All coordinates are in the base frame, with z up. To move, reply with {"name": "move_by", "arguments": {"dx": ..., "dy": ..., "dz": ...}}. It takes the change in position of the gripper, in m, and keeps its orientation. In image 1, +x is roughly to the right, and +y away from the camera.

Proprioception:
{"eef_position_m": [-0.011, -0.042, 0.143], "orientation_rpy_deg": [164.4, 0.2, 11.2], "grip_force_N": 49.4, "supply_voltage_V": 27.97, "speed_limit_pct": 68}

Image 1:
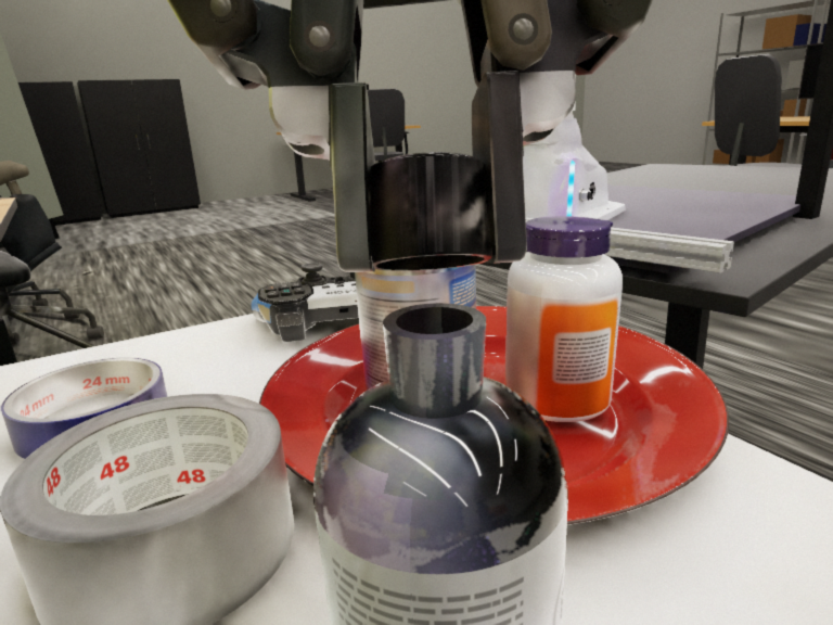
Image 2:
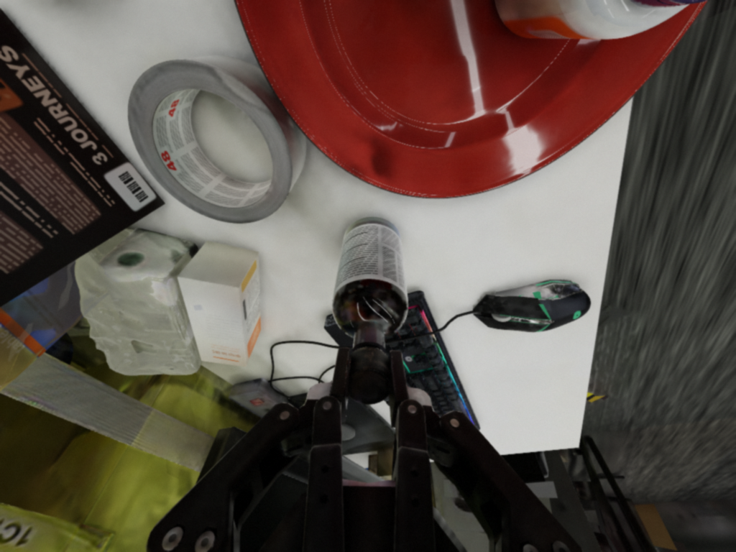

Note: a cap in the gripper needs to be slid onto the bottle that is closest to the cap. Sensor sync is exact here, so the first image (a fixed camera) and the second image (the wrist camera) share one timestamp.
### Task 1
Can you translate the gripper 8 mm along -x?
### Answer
{"name": "move_by", "arguments": {"dx": -0.008, "dy": 0.000, "dz": 0.000}}
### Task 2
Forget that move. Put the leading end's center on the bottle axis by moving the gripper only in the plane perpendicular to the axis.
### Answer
{"name": "move_by", "arguments": {"dx": 0.001, "dy": -0.003, "dz": 0.000}}
